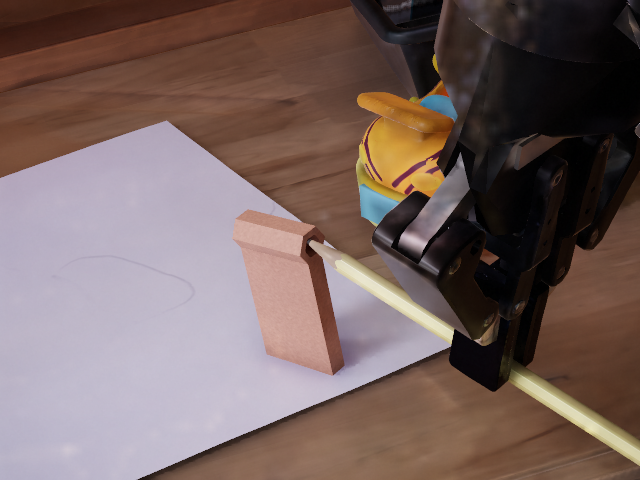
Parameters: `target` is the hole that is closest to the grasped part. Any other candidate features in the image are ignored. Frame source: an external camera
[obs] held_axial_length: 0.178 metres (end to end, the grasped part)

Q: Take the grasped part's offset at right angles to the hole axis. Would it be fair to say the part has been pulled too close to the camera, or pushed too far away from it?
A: pulled
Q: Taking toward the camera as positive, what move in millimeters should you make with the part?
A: -5.5 mm
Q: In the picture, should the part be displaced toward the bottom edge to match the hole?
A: Yes
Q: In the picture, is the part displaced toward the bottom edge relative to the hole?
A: No
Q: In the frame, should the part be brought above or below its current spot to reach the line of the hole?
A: Below
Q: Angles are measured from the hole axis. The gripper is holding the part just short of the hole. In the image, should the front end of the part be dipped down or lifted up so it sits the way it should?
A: down
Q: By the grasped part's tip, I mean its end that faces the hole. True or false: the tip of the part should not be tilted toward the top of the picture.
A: True
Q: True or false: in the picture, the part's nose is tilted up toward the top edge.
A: True
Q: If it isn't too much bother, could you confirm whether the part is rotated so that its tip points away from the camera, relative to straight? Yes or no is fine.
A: No
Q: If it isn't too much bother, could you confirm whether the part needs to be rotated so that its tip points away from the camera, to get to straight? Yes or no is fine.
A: Yes
